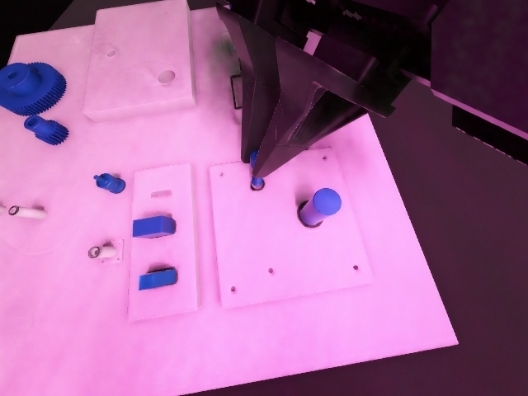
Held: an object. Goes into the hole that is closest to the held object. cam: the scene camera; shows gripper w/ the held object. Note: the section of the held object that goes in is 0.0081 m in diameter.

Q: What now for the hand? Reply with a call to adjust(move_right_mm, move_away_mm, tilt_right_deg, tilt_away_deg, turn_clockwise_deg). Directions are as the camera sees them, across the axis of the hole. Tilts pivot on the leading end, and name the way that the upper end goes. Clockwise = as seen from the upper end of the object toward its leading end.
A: adjust(0.2, 0.7, -11, -18, 0)
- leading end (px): (256, 182)
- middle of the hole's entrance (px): (257, 184)
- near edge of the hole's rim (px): (258, 189)
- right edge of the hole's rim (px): (262, 183)
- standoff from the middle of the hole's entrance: 5.1 mm
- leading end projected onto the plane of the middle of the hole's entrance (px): (257, 184)
